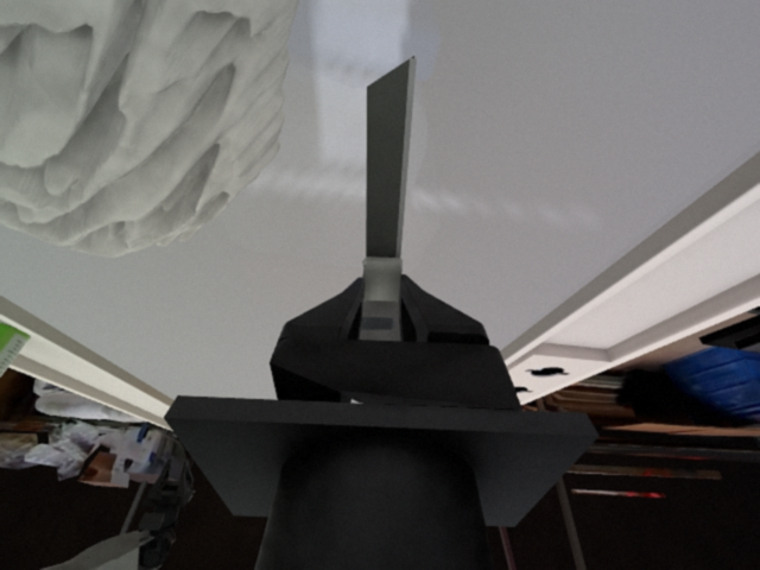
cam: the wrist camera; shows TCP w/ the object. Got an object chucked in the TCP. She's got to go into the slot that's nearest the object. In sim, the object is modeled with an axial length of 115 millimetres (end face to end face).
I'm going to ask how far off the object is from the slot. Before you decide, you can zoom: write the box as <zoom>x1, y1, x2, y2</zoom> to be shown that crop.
<zoom>260, 140, 500, 380</zoom>
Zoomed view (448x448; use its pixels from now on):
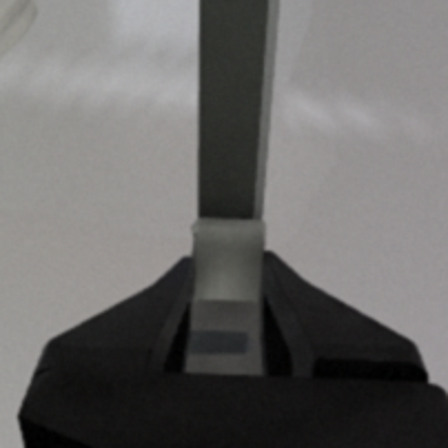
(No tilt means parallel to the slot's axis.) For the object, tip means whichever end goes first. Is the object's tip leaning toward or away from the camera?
It's leaning toward the camera.
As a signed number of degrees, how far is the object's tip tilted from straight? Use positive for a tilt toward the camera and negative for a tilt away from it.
+20°
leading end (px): (227, 299)
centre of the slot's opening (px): (217, 342)
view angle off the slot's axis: 27°
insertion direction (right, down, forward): [-0.03, 0.57, 0.82]
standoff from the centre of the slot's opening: 30 mm
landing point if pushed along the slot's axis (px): (224, 342)
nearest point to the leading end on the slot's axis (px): (219, 299)
